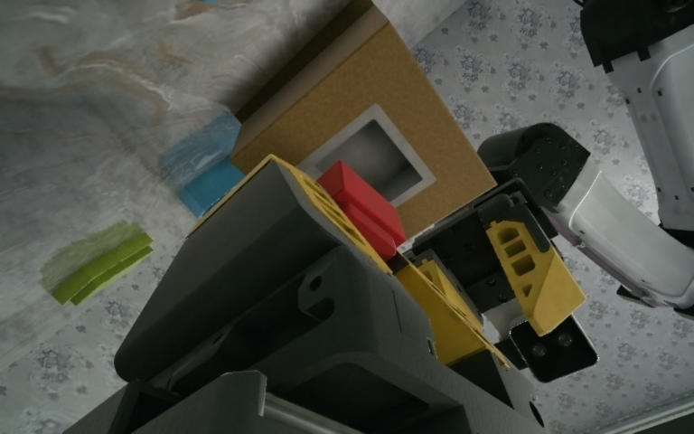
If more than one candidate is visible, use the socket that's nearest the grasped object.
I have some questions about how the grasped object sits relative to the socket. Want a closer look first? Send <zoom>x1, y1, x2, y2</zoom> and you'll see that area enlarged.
<zoom>180, 30, 480, 330</zoom>
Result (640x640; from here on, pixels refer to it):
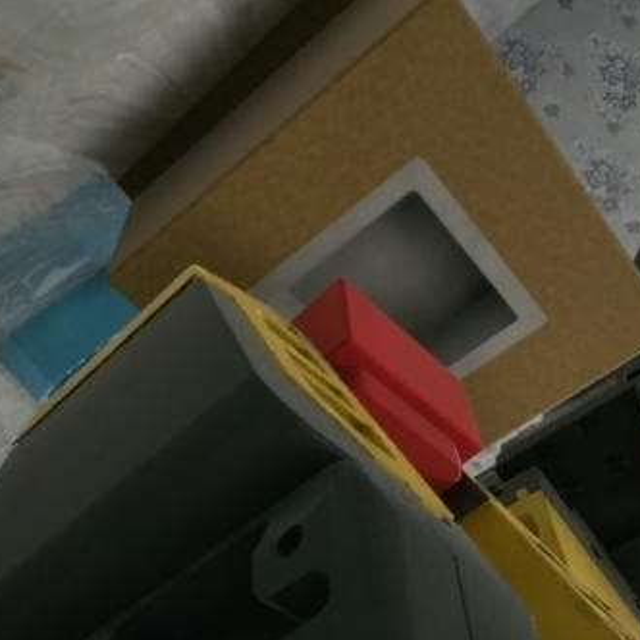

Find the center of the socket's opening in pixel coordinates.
(394, 311)

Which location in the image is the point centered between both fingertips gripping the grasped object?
(336, 399)

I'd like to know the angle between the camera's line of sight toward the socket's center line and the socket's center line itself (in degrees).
31

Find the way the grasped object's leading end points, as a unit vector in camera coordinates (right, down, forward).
[-0.09, -0.59, 0.80]

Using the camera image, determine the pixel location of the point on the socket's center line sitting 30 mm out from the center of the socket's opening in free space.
(415, 405)

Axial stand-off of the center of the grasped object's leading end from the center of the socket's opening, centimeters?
1.72 cm

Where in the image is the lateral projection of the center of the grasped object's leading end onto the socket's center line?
(406, 361)

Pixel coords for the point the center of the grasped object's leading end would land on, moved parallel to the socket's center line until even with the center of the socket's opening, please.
(334, 335)

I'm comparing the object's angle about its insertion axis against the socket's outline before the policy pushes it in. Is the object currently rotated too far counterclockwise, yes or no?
Yes.

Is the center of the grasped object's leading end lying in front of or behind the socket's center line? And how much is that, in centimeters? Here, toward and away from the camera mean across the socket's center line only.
0.32 cm behind

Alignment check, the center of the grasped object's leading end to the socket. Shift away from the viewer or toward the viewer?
Toward

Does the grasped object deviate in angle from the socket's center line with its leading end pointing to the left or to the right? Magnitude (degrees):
1° left
